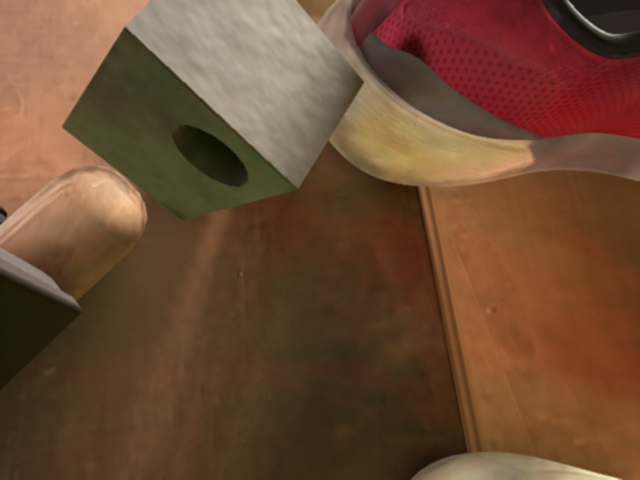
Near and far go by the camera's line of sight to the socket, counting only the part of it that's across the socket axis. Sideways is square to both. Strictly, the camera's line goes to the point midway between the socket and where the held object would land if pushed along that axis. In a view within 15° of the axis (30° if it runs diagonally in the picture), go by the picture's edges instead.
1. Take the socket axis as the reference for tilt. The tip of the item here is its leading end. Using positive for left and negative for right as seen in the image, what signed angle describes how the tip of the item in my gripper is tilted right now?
-9°
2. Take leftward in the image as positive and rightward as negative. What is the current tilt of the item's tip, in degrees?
-9°
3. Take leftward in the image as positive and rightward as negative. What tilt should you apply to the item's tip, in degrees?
9°
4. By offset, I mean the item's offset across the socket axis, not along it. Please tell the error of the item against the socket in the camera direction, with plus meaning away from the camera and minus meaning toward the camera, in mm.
-10.0 mm
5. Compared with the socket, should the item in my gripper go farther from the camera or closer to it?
It should go farther from the camera.
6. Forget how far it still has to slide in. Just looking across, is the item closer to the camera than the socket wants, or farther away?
closer
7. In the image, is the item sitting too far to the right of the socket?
No
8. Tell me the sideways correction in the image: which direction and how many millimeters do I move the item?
Right, 11.7 mm
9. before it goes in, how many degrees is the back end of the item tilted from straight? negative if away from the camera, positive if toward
-13°
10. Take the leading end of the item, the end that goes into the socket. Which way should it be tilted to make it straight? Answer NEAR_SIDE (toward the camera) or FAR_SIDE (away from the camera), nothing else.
FAR_SIDE
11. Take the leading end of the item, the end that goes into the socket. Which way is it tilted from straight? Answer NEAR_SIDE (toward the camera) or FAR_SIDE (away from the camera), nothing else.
NEAR_SIDE
